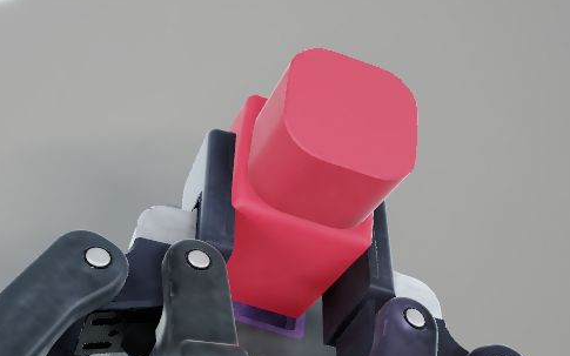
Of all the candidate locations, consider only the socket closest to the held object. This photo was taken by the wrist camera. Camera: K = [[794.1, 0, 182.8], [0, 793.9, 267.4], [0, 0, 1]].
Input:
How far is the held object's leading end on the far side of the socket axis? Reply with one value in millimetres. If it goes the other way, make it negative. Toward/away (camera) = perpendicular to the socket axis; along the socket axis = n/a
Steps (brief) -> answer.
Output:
Leading end at (248, 248), socket at (237, 274)
Gap along the axis ≈ 8.3 mm
Pushed straight in, it lands at (239, 274)
Its miss has a component of 1.3 px to the far side
Scale that way ≈ 2.16 px/mm
Offset = 1.3 / 2.16 = 0.6 mm
So: 0.6

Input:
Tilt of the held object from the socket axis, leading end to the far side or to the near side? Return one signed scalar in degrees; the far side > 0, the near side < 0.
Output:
24

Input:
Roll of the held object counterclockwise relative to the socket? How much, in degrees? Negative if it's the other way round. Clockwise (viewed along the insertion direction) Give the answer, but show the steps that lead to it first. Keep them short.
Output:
Across its leading end, its midline runs from (189, 230) to (305, 265)
Matched to the socket, that would run from (191, 223) to (304, 273)
So it's rolled about 8° counterclockwise
So: 8

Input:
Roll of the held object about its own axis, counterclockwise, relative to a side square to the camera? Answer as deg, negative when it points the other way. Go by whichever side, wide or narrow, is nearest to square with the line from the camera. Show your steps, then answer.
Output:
Across its leading end, its midline runs from (189, 230) to (305, 265)
Square to the camera, that would run from (198, 210) to (297, 286)
So it's rolled about 25° counterclockwise
So: 25

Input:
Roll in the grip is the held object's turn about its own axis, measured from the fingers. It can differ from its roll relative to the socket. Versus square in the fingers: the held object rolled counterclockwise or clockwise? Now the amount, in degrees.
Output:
clockwise, 1 deg

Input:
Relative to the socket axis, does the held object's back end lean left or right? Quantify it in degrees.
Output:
right, 11 deg
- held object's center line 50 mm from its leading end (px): (336, 133)
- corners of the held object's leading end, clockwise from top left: (199, 180), (310, 215), (299, 320), (179, 285)
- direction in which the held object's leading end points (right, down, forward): [-0.29, 0.44, 0.85]
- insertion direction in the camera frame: [-0.22, 0.79, 0.57]
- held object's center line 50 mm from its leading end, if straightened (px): (309, 65)
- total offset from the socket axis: 0.7 mm
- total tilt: 26 deg
